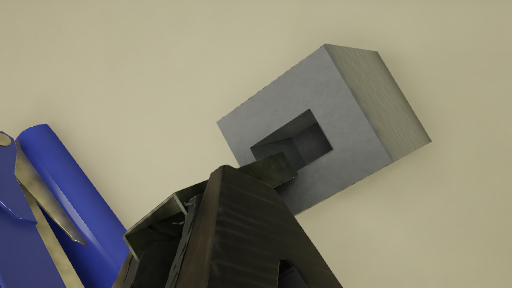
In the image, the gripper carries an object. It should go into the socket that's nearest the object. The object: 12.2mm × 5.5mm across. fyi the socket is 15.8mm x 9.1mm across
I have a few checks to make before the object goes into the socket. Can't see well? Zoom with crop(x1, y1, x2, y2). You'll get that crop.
crop(130, 18, 400, 288)
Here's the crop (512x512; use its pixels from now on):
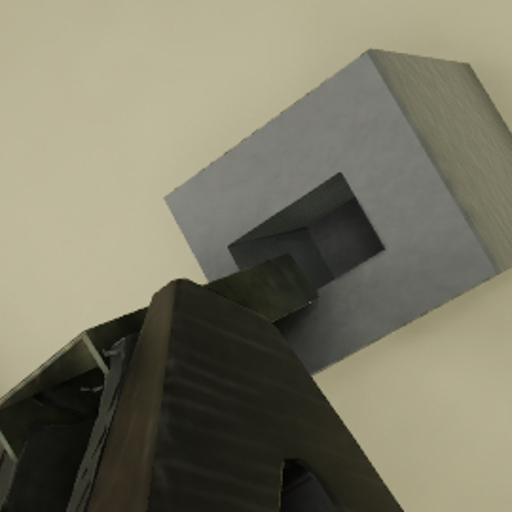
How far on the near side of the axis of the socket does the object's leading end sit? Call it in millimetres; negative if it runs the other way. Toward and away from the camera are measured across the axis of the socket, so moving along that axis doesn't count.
-4
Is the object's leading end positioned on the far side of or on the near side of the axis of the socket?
Far side
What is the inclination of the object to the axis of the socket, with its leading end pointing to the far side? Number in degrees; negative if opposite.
0
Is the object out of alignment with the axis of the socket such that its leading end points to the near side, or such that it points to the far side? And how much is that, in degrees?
0°
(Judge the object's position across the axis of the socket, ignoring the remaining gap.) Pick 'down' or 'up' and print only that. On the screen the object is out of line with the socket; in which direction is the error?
down
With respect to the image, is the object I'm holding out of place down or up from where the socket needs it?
down
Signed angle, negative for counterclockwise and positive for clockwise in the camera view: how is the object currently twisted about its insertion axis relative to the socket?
-4°
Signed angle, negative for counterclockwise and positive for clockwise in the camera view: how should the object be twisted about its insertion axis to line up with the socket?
4°
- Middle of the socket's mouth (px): (302, 247)
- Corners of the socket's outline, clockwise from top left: (226, 246), (340, 170), (385, 249), (266, 320)
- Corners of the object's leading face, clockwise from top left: (205, 314), (288, 251), (319, 297), (234, 358)
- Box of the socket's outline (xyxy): [226, 170, 385, 320]
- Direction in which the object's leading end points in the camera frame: [0.47, -0.15, 0.87]
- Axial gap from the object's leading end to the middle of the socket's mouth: 4 mm
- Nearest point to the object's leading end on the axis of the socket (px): (283, 252)
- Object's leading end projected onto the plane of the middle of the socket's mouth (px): (280, 299)
